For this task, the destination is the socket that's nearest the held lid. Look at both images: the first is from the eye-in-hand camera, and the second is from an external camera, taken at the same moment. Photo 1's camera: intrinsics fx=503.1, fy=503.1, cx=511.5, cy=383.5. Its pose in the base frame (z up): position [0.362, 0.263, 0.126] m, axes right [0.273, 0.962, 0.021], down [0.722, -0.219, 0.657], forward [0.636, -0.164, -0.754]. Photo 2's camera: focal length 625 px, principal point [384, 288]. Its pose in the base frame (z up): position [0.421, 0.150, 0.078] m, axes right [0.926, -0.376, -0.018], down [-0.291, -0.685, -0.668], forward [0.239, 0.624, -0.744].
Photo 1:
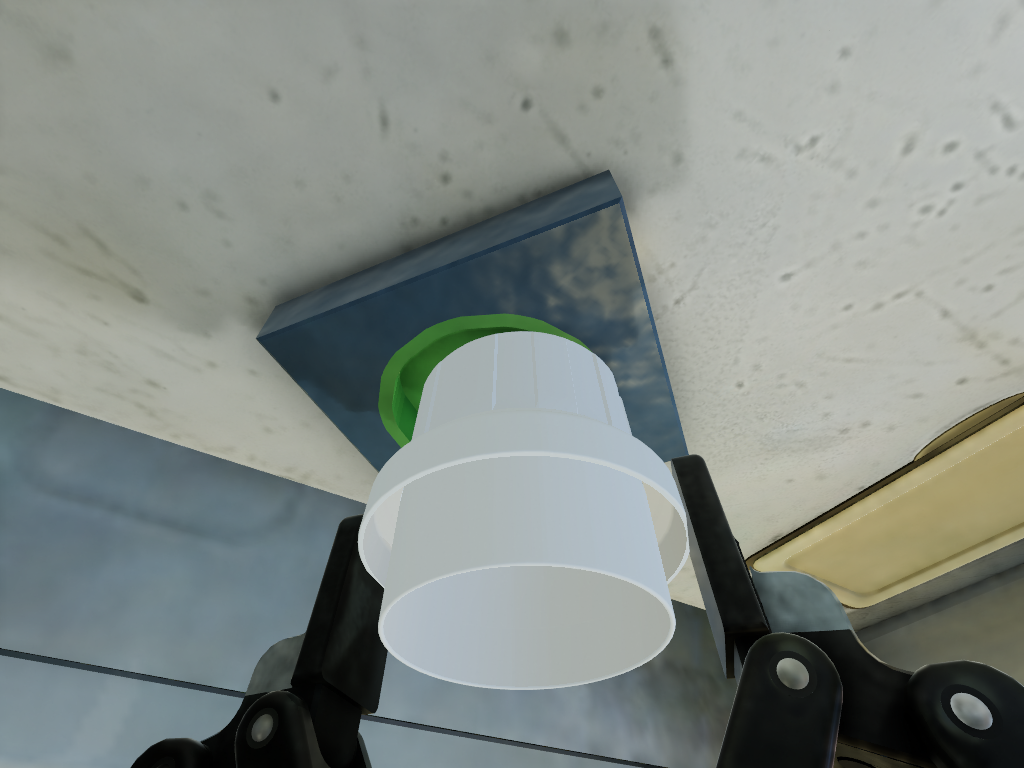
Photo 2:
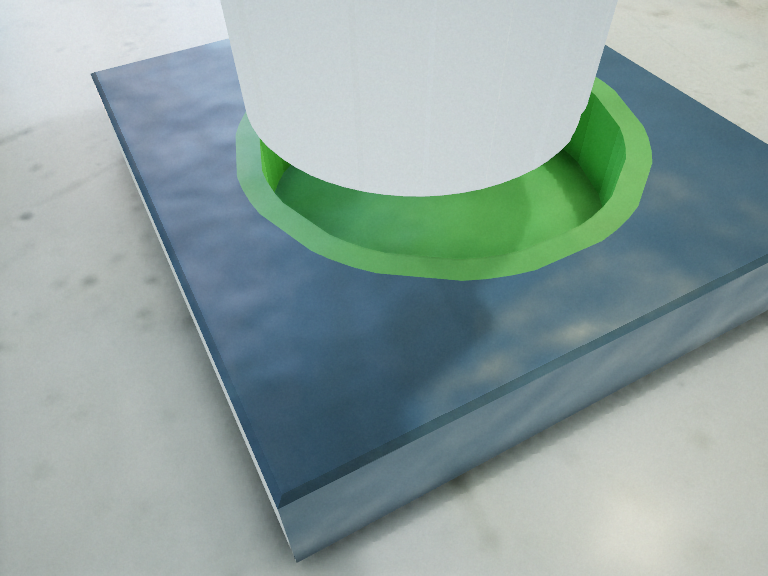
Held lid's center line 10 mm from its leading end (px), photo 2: [415, 37]

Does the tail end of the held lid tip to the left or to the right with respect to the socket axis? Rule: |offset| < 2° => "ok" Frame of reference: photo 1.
ok
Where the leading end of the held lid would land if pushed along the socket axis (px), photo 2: [413, 107]

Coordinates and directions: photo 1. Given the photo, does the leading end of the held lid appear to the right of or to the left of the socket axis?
Right

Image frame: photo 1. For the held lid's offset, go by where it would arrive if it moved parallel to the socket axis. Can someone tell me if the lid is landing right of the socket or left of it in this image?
It's landing right of it.
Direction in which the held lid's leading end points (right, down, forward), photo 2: [0.01, 0.66, 0.75]
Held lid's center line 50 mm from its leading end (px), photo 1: [524, 568]
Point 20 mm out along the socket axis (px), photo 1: [494, 461]
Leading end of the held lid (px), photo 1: [520, 409]
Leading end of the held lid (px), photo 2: [413, 92]
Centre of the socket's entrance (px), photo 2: [439, 130]
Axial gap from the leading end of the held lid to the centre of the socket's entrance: 3.1 mm
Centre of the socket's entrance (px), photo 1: [495, 410]

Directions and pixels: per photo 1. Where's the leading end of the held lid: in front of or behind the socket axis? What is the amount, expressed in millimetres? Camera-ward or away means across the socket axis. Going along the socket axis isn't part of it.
In front, 3.3 mm
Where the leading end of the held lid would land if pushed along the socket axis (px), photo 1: [520, 402]
